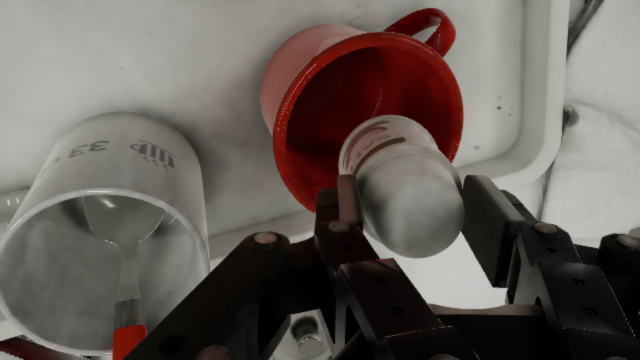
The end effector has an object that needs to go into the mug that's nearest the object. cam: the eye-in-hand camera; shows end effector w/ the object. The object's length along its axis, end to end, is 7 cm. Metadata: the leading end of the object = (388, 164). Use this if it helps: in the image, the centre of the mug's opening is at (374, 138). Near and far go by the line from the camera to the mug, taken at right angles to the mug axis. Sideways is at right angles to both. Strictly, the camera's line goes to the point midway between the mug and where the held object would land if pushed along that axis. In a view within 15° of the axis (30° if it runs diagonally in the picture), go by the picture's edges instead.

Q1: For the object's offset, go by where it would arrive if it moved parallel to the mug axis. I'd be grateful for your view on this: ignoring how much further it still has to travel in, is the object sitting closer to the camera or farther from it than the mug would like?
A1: farther
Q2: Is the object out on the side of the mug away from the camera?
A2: Yes
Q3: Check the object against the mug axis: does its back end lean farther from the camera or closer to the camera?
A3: Closer
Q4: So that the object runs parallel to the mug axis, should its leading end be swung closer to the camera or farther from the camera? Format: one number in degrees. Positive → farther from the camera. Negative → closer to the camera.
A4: -17
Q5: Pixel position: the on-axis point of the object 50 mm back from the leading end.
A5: (409, 199)
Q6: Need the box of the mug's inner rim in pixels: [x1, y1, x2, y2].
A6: [284, 44, 455, 218]
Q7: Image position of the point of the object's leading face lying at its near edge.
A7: (352, 130)
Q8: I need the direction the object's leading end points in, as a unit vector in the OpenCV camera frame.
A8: [-0.01, -0.27, 0.96]
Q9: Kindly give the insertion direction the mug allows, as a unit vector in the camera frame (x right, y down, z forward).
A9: [-0.27, -0.40, 0.88]
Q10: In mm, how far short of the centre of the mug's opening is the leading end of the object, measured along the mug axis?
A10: 7.7 mm
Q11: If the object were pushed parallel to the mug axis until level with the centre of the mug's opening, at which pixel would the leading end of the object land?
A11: (382, 158)
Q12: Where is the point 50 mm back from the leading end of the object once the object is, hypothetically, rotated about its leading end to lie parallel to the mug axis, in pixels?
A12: (443, 217)
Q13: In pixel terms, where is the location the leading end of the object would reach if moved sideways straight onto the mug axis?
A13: (380, 143)
